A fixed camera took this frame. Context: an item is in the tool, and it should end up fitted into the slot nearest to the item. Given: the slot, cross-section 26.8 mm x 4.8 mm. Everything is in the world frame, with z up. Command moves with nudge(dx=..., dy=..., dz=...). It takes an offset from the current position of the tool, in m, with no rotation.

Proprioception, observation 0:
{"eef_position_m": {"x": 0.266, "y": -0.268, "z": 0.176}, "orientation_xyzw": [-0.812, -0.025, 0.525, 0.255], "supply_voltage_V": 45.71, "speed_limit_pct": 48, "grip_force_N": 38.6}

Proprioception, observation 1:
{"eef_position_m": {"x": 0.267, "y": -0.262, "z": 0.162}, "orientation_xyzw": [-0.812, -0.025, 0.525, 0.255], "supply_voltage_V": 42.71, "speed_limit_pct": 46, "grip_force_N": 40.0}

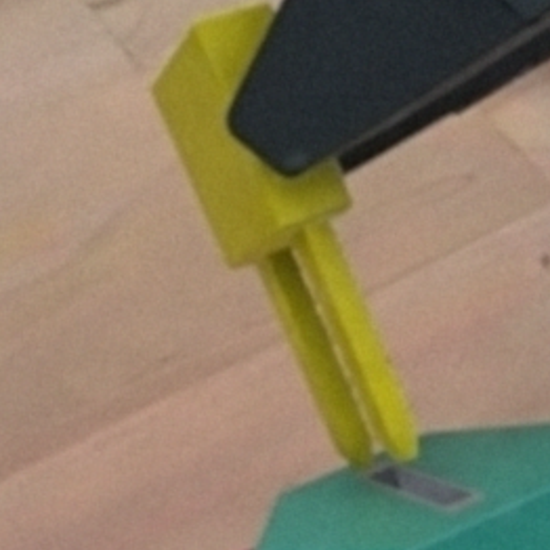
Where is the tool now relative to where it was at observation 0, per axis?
{"x": 0.001, "y": 0.006, "z": -0.014}
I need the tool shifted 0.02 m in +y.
nudge(dx=0.000, dy=0.020, dz=0.000)
